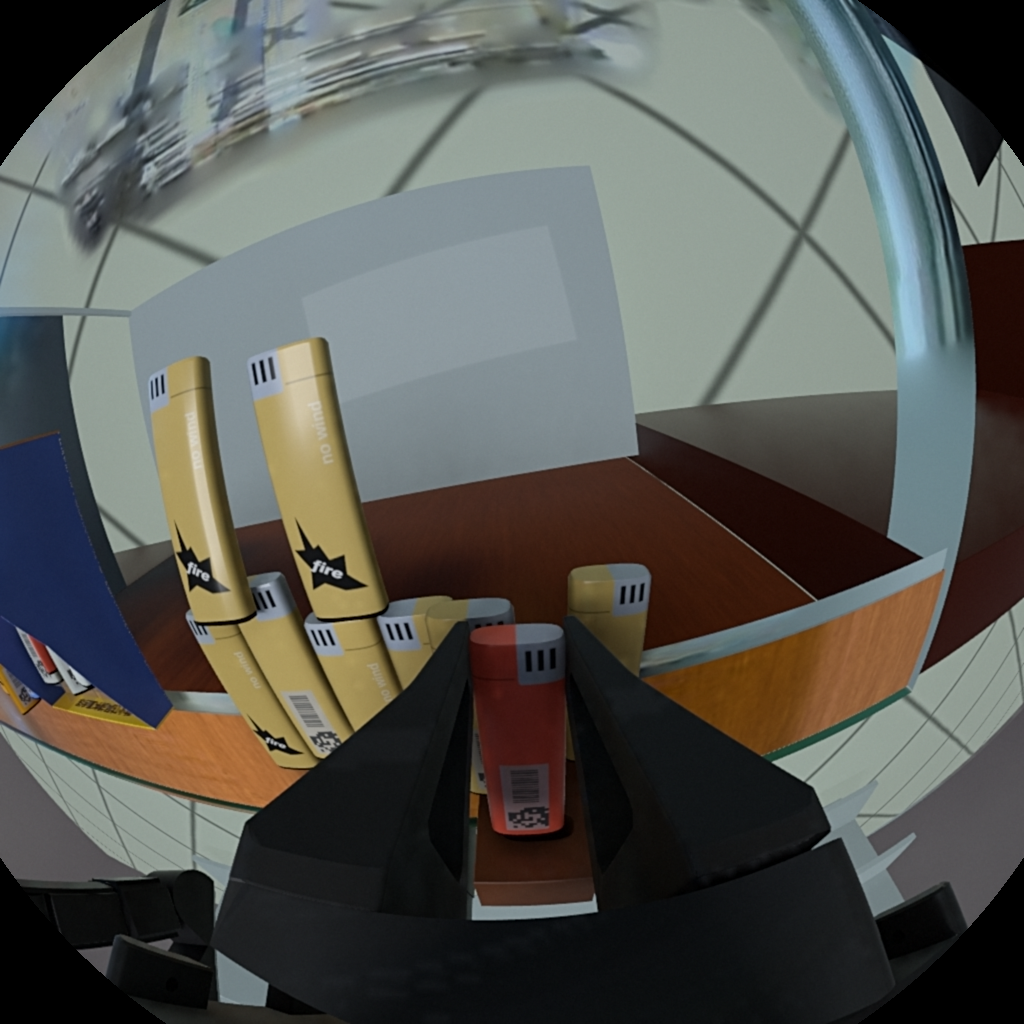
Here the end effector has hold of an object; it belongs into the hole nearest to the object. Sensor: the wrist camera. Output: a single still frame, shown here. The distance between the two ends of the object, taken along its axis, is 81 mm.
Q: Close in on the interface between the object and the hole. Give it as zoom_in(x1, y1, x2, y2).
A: zoom_in(370, 590, 680, 900)
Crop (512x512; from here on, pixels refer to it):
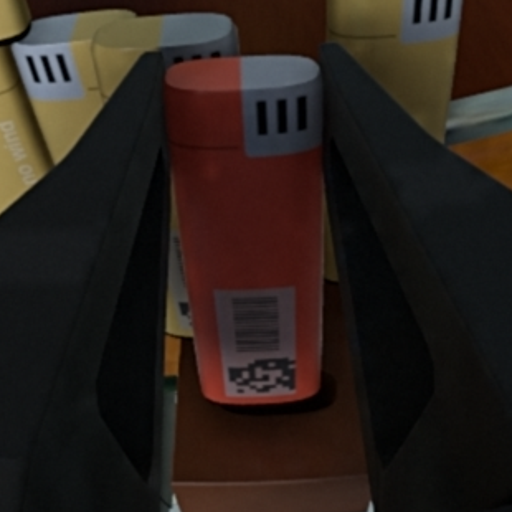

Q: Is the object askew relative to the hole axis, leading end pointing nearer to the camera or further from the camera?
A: nearer

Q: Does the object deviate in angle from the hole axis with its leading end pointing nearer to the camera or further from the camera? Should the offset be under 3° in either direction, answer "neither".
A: nearer

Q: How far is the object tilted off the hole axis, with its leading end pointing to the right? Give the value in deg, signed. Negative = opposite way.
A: 0.2

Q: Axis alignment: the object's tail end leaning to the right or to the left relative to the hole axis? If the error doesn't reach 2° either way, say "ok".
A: ok

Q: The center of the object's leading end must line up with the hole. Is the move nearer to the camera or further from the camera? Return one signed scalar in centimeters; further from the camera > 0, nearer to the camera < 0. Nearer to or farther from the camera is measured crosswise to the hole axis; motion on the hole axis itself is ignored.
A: 0.03
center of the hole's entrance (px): [277, 392]
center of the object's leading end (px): [261, 387]
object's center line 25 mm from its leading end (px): [256, 316]
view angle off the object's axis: 35.6°
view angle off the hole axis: 29.2°
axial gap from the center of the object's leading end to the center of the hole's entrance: 0.28 cm
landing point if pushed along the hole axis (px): [261, 393]
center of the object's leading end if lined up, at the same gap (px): [277, 386]
